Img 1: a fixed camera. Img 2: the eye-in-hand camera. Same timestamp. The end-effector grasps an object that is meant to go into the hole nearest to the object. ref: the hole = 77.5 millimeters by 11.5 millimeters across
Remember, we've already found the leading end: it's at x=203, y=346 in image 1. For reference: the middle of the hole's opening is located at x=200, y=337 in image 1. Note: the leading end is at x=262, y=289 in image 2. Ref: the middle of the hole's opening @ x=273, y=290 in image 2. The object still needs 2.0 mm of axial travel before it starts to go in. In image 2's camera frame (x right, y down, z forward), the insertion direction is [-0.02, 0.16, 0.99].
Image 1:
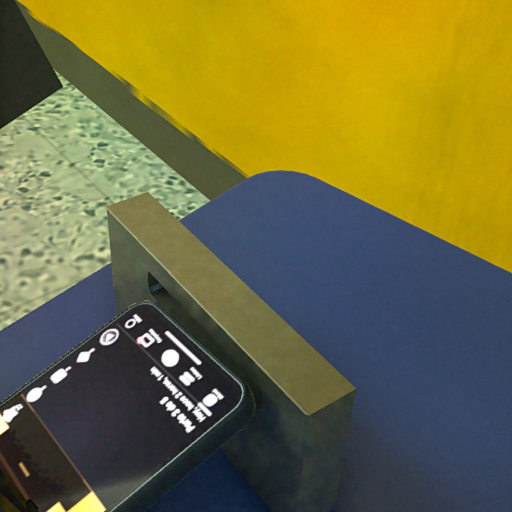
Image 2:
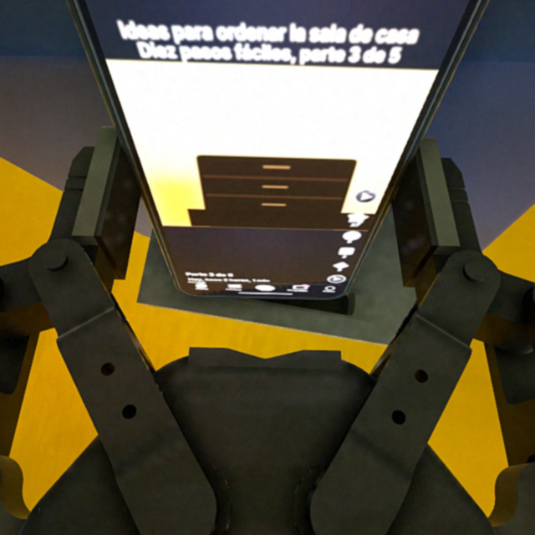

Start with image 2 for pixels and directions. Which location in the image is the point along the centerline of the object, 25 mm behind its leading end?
x=263, y=264

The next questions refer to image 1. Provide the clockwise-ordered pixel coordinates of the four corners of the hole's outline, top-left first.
x=147, y=269, x=262, y=392, x=261, y=414, x=148, y=291

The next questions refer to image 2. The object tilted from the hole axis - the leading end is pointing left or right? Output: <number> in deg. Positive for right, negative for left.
-1

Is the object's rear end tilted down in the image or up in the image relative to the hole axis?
Up

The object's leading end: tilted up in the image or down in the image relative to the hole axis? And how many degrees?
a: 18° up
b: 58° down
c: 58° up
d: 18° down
d

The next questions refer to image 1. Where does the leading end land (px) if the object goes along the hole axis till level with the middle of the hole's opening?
x=208, y=344

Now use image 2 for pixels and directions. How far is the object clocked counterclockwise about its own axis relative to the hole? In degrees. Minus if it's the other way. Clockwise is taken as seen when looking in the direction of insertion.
8

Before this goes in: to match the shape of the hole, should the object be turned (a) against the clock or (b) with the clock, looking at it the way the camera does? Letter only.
b

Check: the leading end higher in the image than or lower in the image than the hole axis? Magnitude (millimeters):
0.0 mm

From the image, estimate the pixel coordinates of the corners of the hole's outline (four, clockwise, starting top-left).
x=194, y=264, x=356, y=291, x=353, y=316, x=189, y=288

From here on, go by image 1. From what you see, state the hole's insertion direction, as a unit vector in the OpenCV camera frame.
[0.81, -0.34, 0.48]

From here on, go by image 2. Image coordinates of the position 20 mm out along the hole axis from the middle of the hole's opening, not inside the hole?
x=274, y=284

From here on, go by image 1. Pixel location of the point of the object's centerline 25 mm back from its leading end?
x=149, y=389

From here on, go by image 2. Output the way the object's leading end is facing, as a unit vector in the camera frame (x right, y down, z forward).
[-0.03, 0.45, 0.89]

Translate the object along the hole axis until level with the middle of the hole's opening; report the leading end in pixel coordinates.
x=262, y=290

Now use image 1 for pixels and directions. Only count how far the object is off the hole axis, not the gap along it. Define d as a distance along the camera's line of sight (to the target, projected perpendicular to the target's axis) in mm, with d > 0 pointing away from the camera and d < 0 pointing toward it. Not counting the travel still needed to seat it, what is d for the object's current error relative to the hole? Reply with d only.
-3.9
